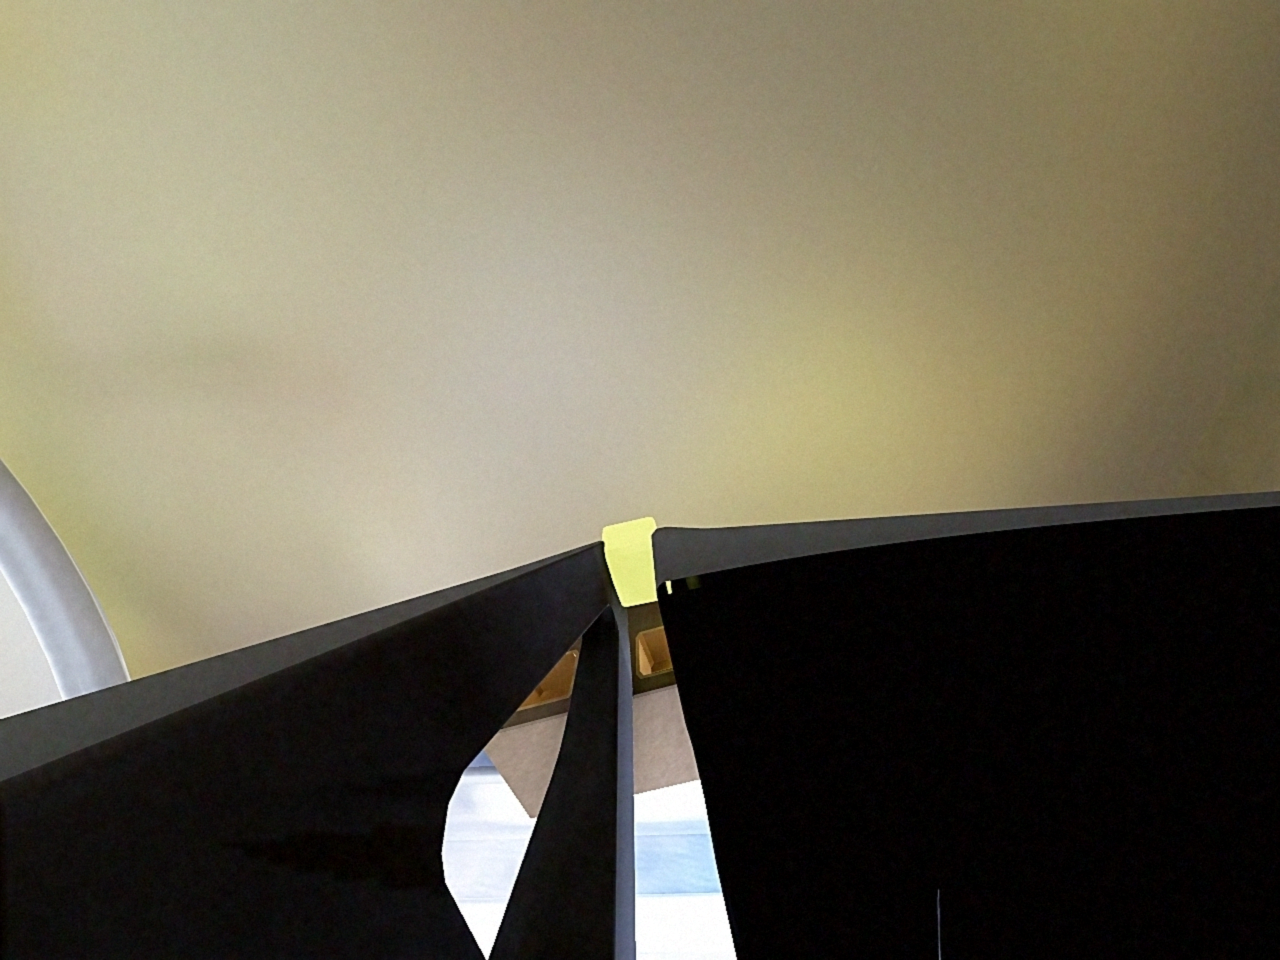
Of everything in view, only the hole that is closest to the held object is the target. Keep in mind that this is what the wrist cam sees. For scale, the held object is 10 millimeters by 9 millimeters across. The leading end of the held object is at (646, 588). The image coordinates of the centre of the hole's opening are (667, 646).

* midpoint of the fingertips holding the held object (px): (640, 564)
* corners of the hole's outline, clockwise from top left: (638, 634), (693, 620), (701, 660), (639, 676)
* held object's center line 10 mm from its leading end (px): (632, 550)
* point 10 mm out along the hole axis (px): (652, 607)
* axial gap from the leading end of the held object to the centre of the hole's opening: 1.1 cm
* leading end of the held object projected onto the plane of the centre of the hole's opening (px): (663, 632)
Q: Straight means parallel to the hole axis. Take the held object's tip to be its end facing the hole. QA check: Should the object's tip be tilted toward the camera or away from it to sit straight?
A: The tip should be tilted 9° toward the camera.
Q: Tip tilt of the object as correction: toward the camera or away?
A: As correction, the tip should be tilted 9° toward the camera.
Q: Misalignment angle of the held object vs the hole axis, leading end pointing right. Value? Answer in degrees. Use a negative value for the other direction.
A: -1
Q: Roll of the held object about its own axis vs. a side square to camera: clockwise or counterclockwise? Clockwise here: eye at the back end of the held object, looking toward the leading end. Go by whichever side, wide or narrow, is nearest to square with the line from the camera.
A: clockwise
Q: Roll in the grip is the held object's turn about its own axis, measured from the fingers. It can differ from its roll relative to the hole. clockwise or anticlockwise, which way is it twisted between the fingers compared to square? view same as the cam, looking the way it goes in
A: clockwise
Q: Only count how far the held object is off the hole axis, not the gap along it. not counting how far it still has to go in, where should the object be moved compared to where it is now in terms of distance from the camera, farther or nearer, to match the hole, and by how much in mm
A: nearer, 4 mm
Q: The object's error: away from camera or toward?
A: Away from the camera.
